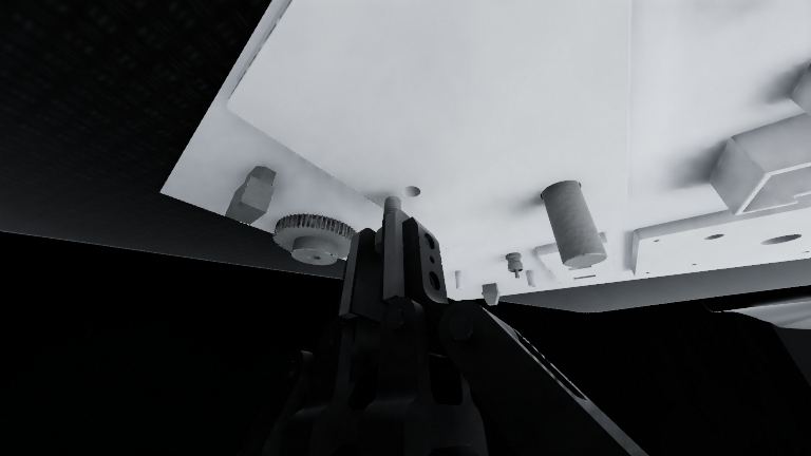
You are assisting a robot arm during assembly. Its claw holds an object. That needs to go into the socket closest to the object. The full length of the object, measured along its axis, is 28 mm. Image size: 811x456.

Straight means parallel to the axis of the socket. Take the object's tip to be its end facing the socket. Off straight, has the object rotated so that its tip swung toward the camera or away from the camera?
Away from the camera

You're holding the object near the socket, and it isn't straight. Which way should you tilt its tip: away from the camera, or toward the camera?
toward

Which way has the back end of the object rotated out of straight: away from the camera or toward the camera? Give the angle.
Toward the camera, 11°

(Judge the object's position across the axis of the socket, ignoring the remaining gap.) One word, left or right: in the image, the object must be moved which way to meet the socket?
right

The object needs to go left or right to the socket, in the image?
Right
